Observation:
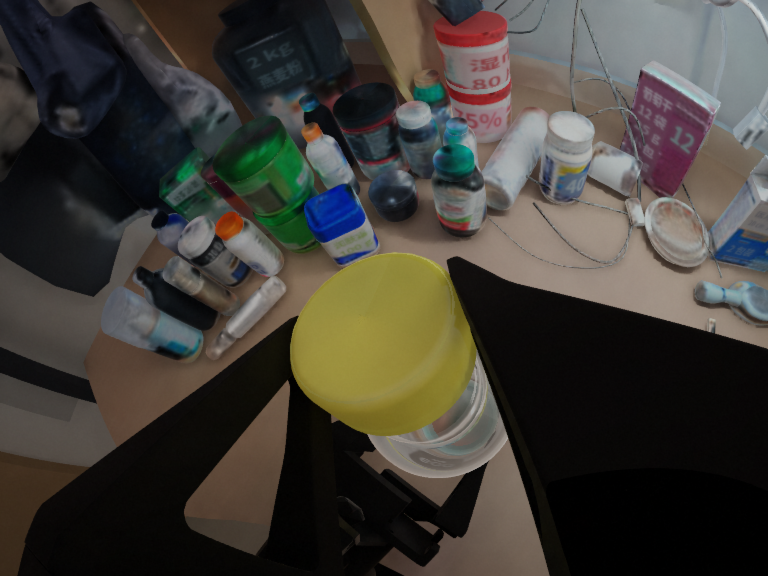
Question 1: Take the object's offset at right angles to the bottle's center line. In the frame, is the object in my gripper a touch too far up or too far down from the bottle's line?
up
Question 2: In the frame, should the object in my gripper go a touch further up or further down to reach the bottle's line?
down
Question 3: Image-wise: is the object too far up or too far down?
Too far up
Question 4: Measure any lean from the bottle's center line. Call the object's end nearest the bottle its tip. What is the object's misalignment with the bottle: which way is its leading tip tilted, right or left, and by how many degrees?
Right, 8 degrees
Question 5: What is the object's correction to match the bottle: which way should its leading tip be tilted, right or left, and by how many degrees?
Left, 8 degrees
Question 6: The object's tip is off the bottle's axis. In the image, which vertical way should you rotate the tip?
Up
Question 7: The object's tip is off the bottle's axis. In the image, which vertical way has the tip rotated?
Down
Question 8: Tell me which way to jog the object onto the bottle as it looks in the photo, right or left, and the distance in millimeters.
Right, 2.4 millimeters
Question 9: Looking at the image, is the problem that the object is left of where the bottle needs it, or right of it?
It's left of it.
